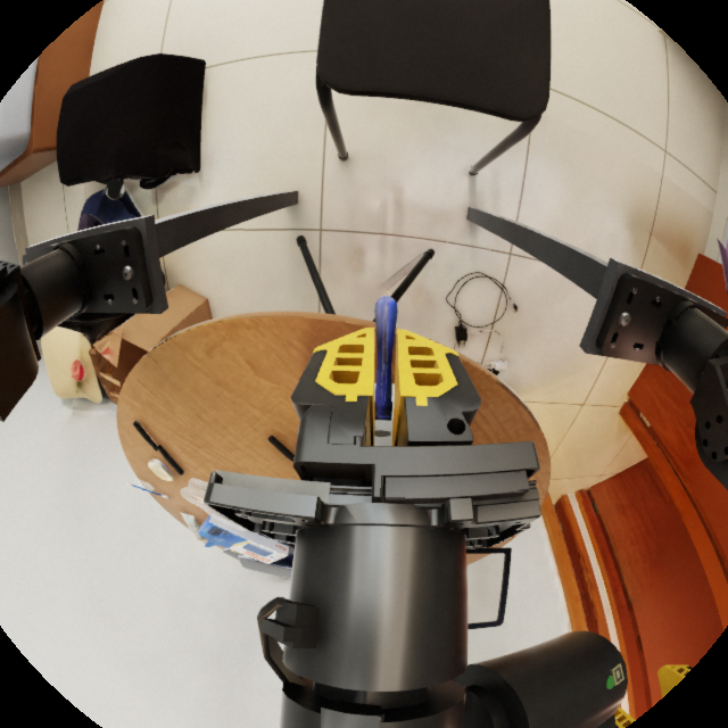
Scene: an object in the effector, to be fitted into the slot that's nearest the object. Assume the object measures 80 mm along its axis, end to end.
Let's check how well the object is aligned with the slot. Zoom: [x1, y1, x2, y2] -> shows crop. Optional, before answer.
[320, 350, 440, 470]
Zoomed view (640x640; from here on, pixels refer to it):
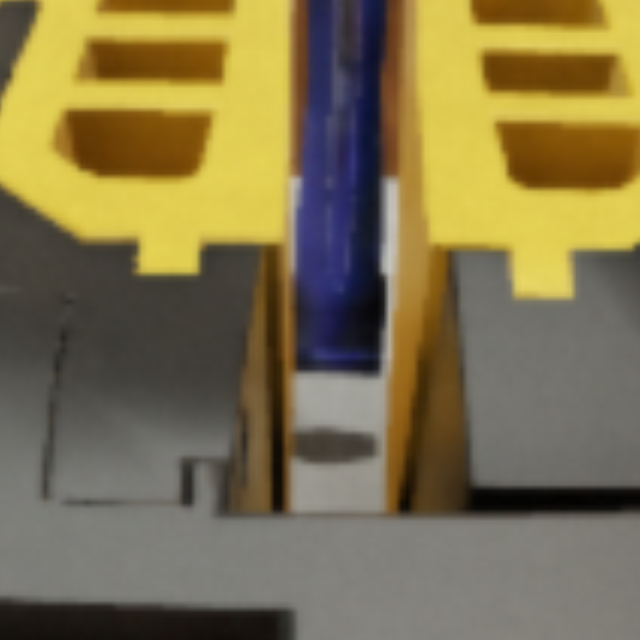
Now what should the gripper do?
Tilt the object's back end 2° to the far side, pivoting on its leading end. Shift the object 1 mm left. Then slide it straight in.
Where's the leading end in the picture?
(334, 366)
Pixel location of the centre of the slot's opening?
(326, 446)
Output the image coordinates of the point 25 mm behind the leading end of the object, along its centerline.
(340, 201)
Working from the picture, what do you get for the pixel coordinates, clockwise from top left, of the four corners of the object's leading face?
(286, 355), (383, 358), (382, 377), (285, 373)
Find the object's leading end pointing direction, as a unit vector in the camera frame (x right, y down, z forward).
[0.01, 0.81, 0.58]
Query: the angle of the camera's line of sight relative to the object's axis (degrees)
44
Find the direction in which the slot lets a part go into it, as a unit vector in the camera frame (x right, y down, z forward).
[0.00, 0.83, 0.55]
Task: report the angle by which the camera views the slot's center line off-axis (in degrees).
44
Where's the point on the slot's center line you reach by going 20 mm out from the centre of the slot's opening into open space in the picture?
(331, 324)
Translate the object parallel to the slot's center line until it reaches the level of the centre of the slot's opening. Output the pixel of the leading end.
(330, 446)
